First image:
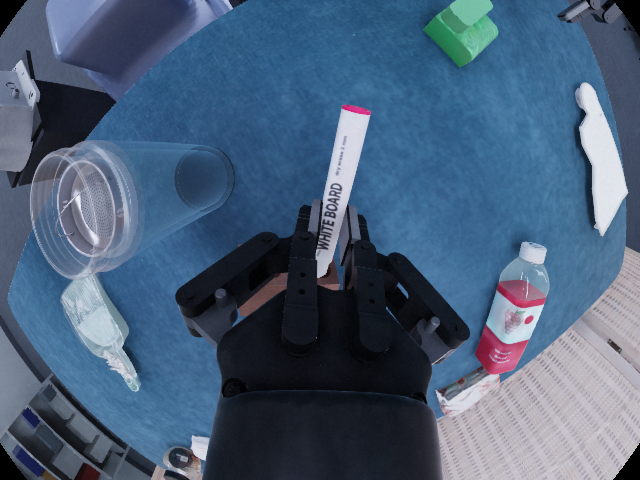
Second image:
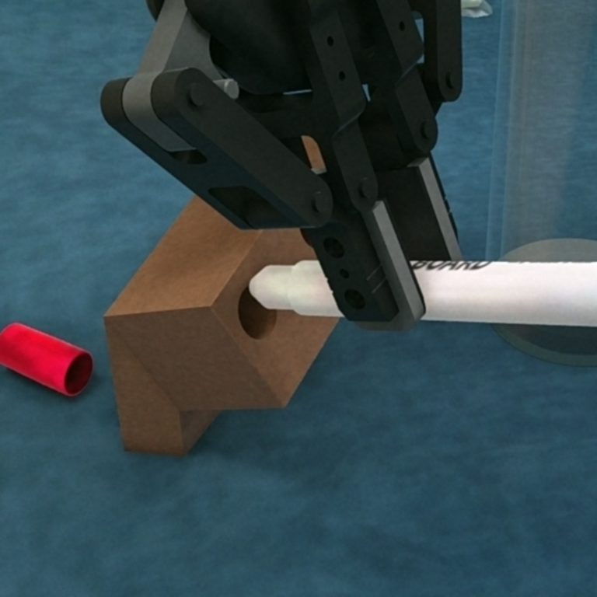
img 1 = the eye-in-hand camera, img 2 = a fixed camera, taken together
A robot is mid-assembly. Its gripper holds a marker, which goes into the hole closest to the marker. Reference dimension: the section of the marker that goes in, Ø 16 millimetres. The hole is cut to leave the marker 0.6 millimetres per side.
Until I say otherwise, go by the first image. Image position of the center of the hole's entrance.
[320, 269]
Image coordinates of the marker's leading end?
[317, 275]
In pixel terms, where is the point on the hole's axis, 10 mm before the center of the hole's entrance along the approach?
[322, 261]
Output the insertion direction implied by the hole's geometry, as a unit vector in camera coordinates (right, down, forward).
[-0.15, 0.71, 0.69]
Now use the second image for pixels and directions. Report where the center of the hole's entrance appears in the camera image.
[257, 311]
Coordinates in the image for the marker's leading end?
[255, 286]
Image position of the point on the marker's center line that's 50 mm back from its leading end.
[389, 289]
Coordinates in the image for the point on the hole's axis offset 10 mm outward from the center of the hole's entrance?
[281, 309]
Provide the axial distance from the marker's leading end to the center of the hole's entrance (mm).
1 mm
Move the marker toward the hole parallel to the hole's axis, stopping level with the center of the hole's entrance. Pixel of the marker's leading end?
[253, 287]
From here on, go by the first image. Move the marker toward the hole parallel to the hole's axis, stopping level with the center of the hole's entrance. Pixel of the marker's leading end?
[317, 276]
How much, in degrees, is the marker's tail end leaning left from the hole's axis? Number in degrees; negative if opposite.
0
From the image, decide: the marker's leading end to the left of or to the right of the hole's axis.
left
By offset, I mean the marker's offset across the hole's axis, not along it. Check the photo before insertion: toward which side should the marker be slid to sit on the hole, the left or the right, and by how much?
The right, 2 mm
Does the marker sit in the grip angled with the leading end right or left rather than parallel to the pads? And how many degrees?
0 degrees
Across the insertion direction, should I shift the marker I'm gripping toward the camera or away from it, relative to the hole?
I should shift it away from the camera.
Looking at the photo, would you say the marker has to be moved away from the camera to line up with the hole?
Yes
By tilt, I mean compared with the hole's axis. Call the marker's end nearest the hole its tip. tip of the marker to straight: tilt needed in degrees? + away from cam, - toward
+6°
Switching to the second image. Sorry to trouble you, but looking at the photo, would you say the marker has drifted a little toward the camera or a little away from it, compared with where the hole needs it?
toward
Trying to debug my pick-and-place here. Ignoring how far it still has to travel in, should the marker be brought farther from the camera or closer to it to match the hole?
Farther
